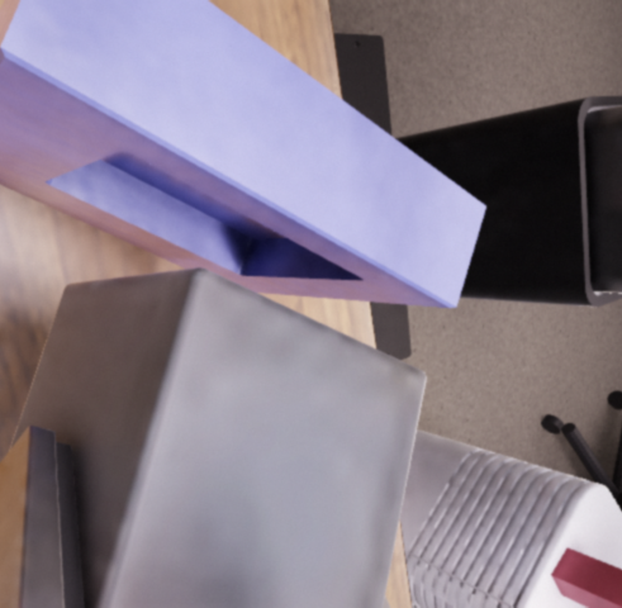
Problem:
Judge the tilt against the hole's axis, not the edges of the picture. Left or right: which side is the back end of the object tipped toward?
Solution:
Right
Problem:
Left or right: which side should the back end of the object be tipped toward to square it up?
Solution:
Left
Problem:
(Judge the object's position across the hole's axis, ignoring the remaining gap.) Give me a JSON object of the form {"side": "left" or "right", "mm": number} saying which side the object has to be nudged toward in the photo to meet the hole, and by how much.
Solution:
{"side": "left", "mm": 15.2}
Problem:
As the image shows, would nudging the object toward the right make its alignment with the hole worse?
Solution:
Yes
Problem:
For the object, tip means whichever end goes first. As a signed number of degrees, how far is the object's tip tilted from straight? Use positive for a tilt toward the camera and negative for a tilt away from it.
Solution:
-5°
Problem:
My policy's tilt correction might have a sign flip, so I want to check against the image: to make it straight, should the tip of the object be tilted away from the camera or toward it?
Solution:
The tip should be tilted toward the camera.
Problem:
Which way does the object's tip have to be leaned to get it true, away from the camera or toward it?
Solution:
Toward
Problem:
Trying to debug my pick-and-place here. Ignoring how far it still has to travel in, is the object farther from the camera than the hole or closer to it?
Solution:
Closer
